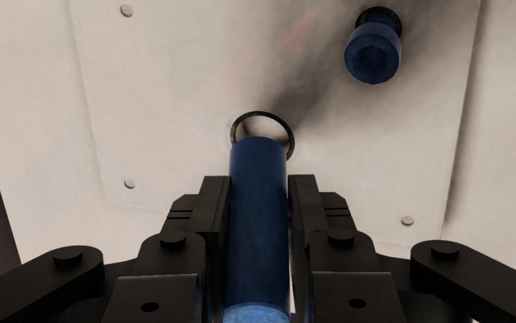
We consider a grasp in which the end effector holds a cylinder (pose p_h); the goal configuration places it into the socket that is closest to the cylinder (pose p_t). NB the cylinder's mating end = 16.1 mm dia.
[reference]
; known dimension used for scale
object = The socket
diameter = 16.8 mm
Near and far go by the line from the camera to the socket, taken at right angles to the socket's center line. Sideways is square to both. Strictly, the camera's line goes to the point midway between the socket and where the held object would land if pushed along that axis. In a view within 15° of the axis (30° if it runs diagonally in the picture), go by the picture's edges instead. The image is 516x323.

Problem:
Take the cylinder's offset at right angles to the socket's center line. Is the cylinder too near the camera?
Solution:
Yes
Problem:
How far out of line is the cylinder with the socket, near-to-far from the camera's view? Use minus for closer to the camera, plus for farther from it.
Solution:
-1.9 mm
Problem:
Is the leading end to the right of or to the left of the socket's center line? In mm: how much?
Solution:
0.5 mm right
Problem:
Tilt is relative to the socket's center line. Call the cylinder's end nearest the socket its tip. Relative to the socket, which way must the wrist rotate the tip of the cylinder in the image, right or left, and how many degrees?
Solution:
Right, 17 degrees
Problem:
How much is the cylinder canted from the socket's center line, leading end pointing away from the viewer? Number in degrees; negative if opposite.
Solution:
-11
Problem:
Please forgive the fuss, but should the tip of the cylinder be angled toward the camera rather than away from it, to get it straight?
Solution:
No
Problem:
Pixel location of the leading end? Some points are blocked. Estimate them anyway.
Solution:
[257, 153]
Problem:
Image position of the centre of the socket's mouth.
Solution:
[262, 140]
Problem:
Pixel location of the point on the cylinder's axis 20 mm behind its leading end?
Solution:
[257, 212]
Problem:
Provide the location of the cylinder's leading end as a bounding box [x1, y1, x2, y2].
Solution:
[229, 135, 286, 171]
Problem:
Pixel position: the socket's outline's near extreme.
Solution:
[271, 118]
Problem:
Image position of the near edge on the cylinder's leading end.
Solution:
[267, 135]
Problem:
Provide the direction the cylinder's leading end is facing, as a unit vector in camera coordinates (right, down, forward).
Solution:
[-0.01, -0.72, 0.69]
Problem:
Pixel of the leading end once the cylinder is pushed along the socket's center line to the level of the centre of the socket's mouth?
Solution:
[265, 135]
